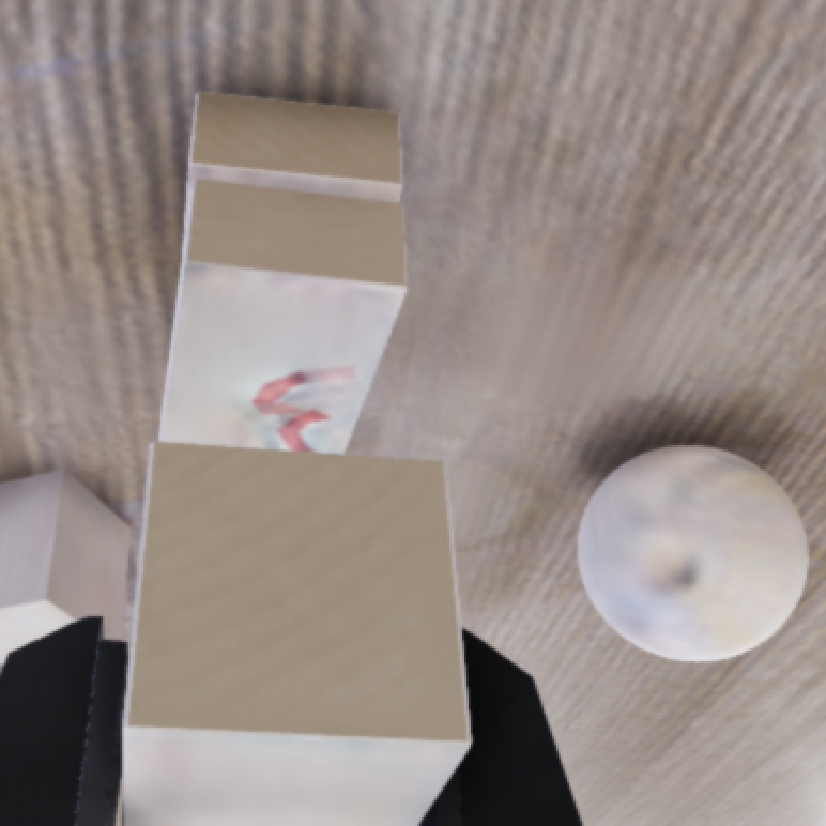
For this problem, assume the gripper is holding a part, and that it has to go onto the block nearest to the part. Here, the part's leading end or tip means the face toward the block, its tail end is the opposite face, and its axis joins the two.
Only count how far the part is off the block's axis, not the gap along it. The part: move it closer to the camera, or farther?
Farther
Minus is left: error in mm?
2.1 mm
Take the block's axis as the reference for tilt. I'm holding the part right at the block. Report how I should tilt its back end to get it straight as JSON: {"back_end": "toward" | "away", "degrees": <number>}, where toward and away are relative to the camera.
{"back_end": "away", "degrees": 1.9}
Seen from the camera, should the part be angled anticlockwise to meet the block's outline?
No
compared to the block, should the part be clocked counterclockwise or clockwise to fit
clockwise
